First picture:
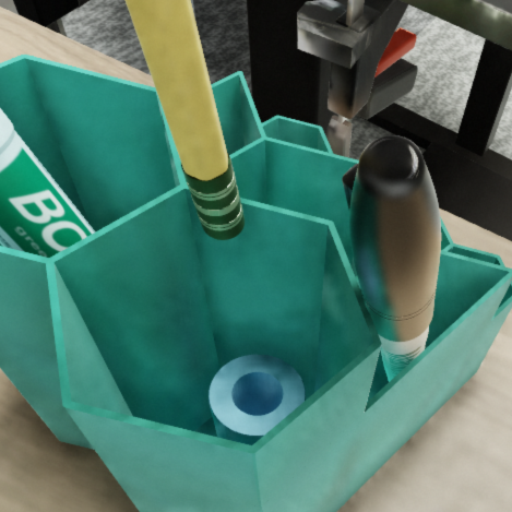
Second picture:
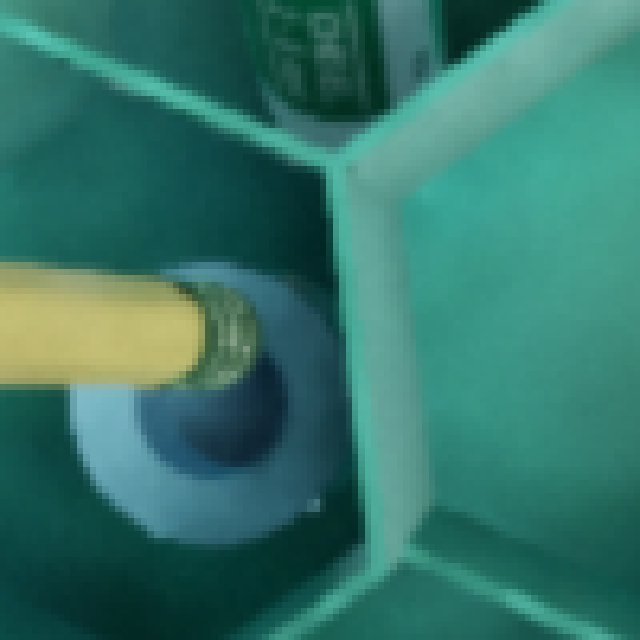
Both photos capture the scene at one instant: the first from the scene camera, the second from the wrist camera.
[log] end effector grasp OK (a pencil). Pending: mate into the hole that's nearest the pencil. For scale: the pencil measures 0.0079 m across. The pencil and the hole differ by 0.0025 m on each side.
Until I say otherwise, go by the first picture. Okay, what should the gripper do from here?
Swing the pencil's tail end 6° right and 8° away from the camera, pivoting on its leading end. Move the pencil 3.0 mm right and 7.4 mm toward the camera. Then push it straight in.
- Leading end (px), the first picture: x=223, y=223
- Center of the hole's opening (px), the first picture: x=257, y=393
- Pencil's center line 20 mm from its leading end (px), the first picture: x=197, y=134
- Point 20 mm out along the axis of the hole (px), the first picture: x=253, y=348
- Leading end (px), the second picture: x=211, y=336
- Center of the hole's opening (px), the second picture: x=210, y=404
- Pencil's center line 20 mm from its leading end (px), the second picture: x=131, y=331
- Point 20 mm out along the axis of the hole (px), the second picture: x=185, y=410
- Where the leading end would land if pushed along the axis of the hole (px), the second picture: x=270, y=332
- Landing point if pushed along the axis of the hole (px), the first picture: x=243, y=370
